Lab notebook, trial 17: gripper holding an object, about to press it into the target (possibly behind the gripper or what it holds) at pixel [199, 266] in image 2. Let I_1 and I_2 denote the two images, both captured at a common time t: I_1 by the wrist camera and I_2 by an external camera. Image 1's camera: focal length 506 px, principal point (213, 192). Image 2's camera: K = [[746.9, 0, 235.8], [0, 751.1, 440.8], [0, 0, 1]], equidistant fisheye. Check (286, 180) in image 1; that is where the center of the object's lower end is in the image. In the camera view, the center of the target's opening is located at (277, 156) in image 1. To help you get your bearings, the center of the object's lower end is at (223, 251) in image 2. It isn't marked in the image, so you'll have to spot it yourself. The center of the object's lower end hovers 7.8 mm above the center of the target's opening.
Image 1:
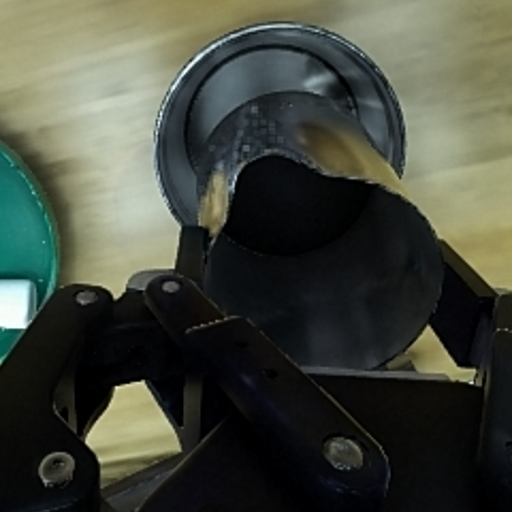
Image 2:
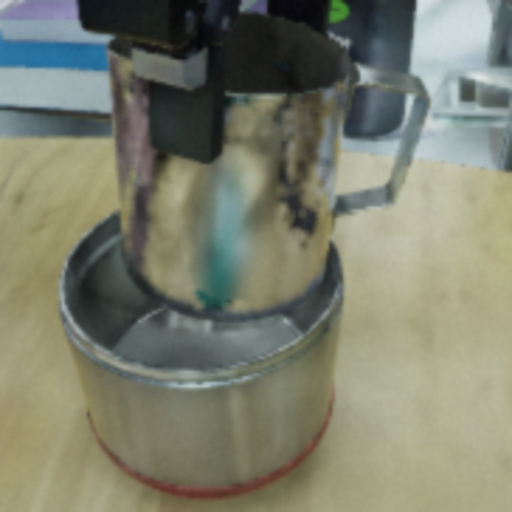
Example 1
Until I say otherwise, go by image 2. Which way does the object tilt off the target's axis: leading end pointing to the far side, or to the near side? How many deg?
1° to the far side
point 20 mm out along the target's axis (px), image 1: (281, 166)
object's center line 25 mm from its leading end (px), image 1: (294, 203)
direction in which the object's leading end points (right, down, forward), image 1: [0.02, -0.38, 0.92]
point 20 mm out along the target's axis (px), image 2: (196, 226)
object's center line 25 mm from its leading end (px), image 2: (228, 198)
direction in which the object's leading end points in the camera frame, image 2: [-0.09, 0.59, 0.80]
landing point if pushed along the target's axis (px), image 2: (224, 266)
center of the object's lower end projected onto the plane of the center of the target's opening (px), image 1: (285, 176)
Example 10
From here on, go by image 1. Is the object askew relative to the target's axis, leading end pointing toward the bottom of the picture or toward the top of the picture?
up
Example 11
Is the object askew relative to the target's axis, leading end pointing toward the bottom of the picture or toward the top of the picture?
up
